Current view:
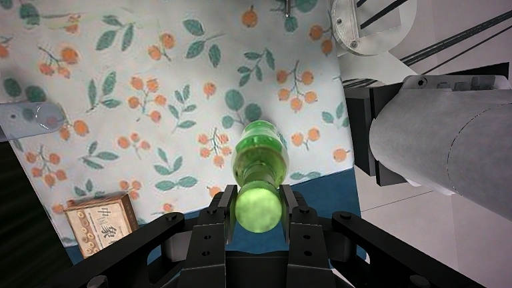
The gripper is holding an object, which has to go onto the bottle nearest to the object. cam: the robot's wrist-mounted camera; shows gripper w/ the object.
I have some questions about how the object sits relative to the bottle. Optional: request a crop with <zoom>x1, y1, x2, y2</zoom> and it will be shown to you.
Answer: <zoom>200, 140, 300, 240</zoom>
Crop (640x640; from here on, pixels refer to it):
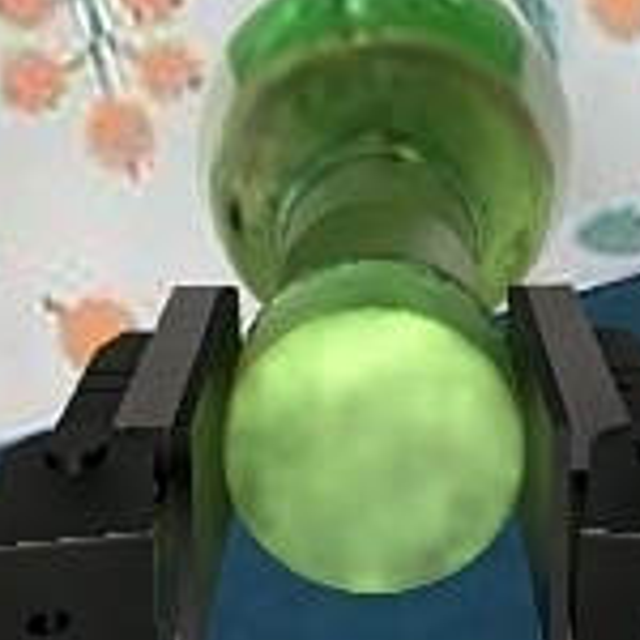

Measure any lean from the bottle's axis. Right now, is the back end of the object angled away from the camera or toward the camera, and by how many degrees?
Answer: Toward the camera, 5.4 degrees

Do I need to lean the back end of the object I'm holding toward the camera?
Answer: No.

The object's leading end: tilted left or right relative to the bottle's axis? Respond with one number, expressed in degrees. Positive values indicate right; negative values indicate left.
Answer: -0.1

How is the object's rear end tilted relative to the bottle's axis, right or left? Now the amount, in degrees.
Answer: 0.1° right

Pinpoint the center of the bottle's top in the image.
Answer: (377, 296)

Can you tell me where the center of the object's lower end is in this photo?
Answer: (375, 387)

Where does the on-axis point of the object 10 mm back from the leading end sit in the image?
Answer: (374, 425)

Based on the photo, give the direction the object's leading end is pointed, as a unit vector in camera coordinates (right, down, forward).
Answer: [0.02, -0.13, 0.99]

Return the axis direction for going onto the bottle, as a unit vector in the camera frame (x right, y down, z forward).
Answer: [0.03, -0.23, 0.97]

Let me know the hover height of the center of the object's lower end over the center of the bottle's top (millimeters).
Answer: 23.4

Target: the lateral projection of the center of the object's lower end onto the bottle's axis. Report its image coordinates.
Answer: (374, 385)

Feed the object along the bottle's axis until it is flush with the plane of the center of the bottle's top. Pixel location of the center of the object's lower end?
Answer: (378, 297)

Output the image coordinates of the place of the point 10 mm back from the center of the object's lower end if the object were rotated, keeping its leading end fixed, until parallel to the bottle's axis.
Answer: (373, 434)
